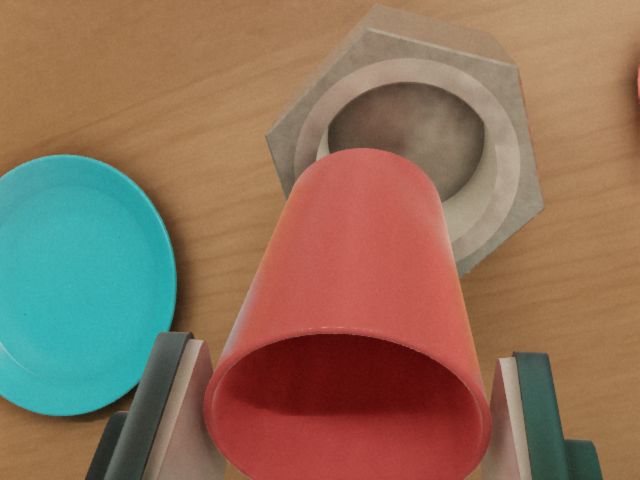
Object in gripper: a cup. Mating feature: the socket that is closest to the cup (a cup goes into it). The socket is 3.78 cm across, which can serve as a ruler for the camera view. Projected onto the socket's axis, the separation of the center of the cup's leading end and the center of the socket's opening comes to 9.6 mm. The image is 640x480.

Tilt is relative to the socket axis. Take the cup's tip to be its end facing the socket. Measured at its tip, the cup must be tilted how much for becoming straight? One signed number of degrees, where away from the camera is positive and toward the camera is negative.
+15°
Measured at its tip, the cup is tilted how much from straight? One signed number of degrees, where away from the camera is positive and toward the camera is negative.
-15°
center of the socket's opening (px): (405, 172)
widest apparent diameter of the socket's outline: 181 px
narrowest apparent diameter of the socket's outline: 171 px
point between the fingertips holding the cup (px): (351, 397)
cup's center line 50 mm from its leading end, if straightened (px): (345, 342)
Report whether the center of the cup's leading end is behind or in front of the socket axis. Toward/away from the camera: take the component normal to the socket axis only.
behind
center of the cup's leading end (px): (364, 213)
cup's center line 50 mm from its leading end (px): (346, 412)
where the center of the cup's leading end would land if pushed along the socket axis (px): (366, 197)
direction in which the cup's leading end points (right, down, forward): [0.10, -0.62, 0.78]
